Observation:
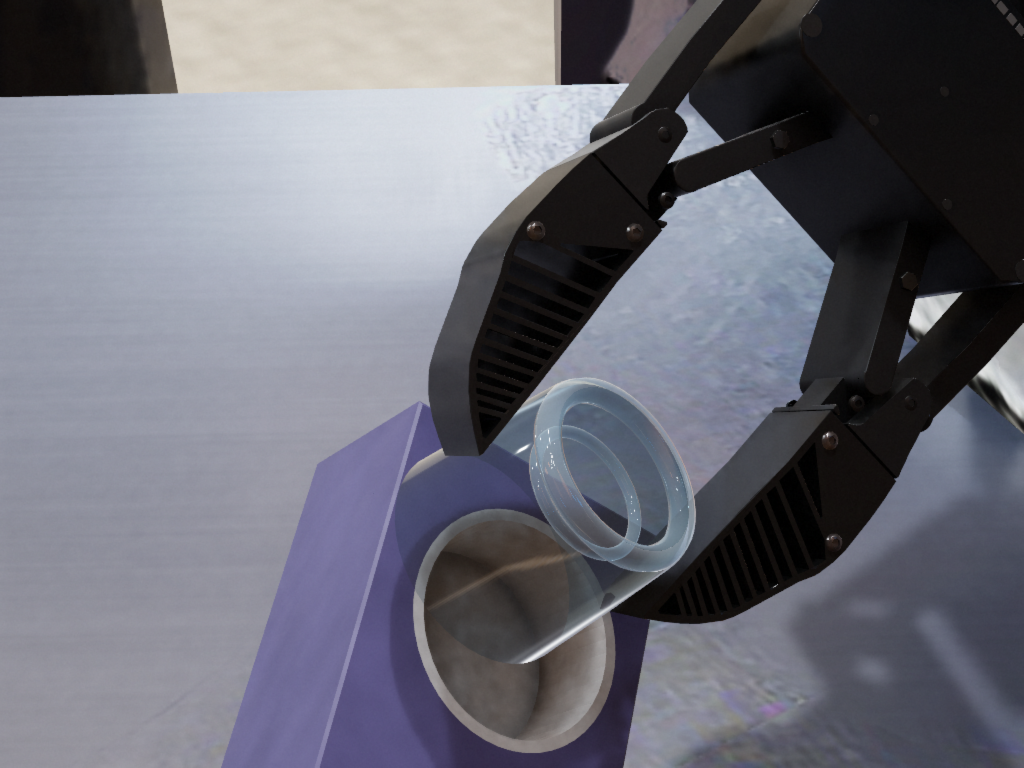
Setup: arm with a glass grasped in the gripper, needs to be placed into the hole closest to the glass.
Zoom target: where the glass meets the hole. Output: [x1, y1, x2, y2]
[190, 238, 720, 768]
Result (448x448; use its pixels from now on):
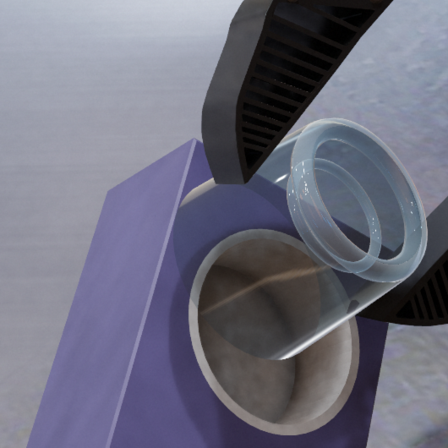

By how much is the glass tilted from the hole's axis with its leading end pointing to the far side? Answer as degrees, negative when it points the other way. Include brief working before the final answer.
If it were straight, the glass would be seen about 39° from end-on
It's seen about 50° from end-on
Its rear end leans 50 - 39 = 11° to the far side, so its leading end points to the near side
=> -11

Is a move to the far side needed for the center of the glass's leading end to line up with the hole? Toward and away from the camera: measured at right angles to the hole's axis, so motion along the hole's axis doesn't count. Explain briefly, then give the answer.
Leading end at (249, 268), hole at (277, 329)
Gap along the axis ≈ 13.9 mm
Pushed straight in, it lands at (219, 282)
Its miss has a component of 34.7 px to the near side
Scale that way ≈ 2.96 px/mm
Offset = 34.7 / 2.96 = 11.7 mm
=> Yes

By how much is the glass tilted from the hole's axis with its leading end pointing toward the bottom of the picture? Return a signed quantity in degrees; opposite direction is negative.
6

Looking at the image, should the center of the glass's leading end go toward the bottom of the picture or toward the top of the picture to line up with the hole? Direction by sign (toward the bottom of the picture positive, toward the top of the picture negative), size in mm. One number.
17.6

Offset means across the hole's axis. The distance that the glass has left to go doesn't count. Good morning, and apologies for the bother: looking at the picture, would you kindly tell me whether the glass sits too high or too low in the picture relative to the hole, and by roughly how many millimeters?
Too high, by 17.6 mm
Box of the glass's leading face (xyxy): [172, 181, 320, 360]
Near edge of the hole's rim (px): (207, 362)
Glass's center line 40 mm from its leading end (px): (357, 200)
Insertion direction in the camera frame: [-0.58, 0.34, 0.74]
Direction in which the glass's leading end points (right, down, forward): [-0.66, 0.47, 0.59]
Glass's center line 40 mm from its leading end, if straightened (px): (345, 223)
